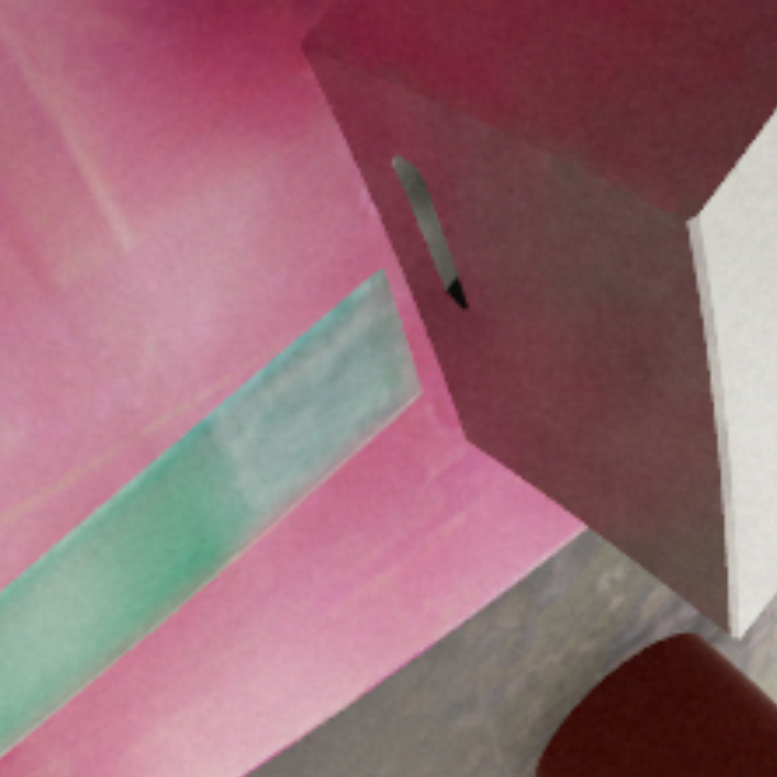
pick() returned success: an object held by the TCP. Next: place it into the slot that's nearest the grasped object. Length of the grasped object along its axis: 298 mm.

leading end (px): (404, 333)
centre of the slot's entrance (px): (435, 237)
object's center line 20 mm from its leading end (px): (230, 493)
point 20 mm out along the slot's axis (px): (275, 414)
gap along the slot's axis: 6 mm
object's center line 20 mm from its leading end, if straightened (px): (243, 508)
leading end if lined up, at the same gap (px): (388, 290)
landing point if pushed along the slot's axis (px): (449, 282)

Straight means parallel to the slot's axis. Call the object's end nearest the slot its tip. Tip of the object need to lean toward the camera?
Yes

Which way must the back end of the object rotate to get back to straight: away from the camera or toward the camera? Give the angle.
Away from the camera, 1.7°

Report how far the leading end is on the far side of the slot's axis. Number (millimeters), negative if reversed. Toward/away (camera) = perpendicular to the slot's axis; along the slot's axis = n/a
+5

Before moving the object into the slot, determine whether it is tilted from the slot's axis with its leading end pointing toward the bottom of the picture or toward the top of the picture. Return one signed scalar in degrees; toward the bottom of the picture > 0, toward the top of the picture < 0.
+4.4

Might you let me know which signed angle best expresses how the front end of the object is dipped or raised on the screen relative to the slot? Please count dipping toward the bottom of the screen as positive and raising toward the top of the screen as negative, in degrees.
+4.4°
